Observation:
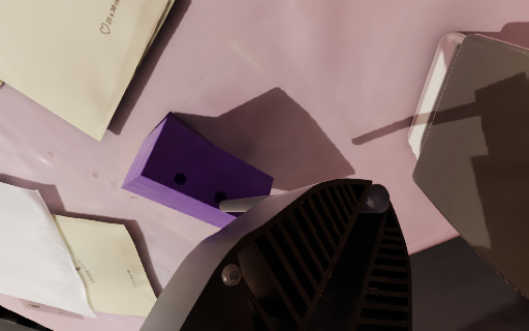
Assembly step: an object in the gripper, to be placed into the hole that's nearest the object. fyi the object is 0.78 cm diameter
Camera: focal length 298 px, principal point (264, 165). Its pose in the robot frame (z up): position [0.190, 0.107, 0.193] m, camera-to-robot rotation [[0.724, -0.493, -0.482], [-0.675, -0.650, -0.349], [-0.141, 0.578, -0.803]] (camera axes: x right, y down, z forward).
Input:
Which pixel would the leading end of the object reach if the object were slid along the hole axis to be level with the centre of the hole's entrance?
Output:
(215, 207)

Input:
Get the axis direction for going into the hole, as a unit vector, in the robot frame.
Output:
[-0.90, 0.00, -0.43]

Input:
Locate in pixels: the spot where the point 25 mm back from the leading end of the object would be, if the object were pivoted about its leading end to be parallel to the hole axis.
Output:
(243, 202)

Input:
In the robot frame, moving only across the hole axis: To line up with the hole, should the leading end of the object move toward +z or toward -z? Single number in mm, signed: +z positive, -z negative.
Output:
-7.8

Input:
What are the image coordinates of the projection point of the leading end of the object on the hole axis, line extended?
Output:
(229, 195)

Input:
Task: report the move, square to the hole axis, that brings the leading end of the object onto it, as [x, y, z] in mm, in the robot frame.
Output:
[3.7, 0.8, -7.8]

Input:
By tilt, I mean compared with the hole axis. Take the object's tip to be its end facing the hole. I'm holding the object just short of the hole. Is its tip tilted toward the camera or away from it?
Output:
Away from the camera.

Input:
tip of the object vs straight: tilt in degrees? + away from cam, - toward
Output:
+12°

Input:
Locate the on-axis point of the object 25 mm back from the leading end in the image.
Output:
(236, 205)

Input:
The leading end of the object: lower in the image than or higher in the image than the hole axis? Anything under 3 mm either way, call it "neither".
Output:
Lower

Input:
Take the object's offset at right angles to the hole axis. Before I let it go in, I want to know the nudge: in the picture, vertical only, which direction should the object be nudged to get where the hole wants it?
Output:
Up

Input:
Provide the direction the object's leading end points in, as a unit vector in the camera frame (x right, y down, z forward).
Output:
[-0.42, 0.14, 0.90]

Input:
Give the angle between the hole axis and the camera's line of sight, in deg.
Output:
29

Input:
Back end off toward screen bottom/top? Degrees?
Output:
Toward screen bottom, 2°

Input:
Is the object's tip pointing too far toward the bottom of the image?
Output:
No

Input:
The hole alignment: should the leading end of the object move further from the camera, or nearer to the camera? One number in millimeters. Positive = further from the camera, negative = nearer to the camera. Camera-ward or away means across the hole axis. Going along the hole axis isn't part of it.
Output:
+5.8

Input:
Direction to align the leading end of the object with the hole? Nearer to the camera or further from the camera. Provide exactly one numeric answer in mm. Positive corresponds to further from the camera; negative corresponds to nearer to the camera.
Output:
+5.8

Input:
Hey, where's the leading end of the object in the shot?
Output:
(224, 206)

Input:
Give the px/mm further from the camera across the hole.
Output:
1.2

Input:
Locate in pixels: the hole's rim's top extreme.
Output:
(219, 191)

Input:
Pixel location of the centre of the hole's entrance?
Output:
(220, 197)

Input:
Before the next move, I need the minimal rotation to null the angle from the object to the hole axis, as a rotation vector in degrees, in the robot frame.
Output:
[3, 11, -6]
